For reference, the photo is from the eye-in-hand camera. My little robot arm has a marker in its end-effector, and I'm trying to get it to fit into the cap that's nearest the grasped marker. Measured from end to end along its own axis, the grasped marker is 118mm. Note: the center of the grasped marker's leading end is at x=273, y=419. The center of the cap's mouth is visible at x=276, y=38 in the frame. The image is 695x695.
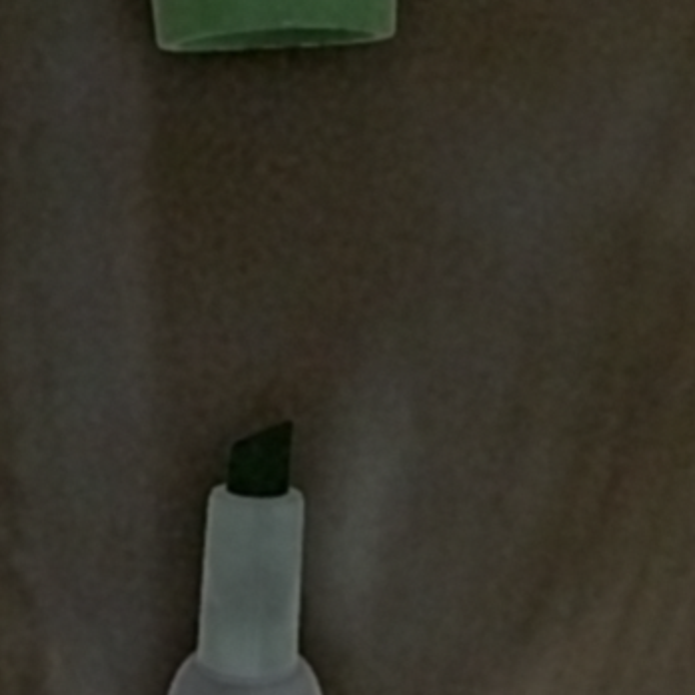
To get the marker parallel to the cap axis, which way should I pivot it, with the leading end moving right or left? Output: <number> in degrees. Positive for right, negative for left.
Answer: -8
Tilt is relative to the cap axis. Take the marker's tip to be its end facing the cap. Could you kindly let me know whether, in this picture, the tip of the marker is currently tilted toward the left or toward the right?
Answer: The tip is tilted toward the right.
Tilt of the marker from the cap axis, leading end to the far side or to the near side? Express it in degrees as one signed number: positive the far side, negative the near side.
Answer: 8
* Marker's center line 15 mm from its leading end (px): x=261, y=579
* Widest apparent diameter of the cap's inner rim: 204 px
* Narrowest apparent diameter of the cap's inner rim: 18 px
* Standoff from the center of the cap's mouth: 32.2 mm
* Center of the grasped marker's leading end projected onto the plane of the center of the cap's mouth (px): x=250, y=42
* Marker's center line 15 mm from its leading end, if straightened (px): x=283, y=569
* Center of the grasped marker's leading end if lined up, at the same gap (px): x=295, y=425
